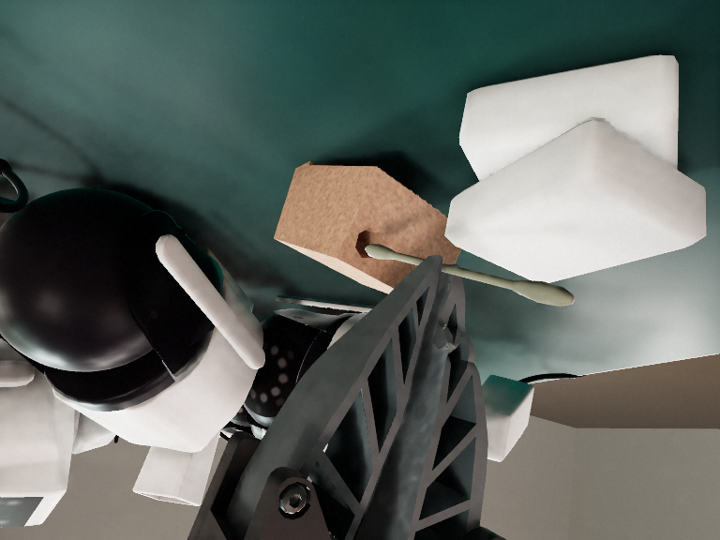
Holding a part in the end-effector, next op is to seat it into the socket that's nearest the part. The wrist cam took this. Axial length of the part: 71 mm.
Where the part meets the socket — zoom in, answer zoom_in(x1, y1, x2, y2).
zoom_in(260, 180, 430, 350)
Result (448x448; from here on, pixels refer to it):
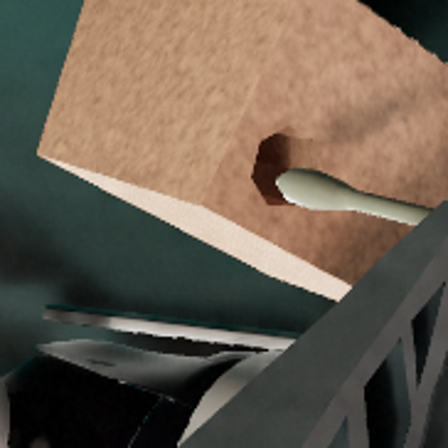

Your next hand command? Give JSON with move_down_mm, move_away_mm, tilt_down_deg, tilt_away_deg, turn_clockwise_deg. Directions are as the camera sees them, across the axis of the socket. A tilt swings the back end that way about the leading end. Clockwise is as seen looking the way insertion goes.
{"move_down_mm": -1.7, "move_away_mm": 5.8, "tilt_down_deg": 0, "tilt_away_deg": 0, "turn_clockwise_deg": 0}

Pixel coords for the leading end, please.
(283, 181)

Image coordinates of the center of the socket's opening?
(285, 167)

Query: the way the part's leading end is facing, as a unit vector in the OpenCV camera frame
[-0.55, -0.18, 0.82]

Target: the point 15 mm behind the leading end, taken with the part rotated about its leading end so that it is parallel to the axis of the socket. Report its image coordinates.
(359, 201)

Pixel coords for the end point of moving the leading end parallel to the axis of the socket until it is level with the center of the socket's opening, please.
(245, 171)
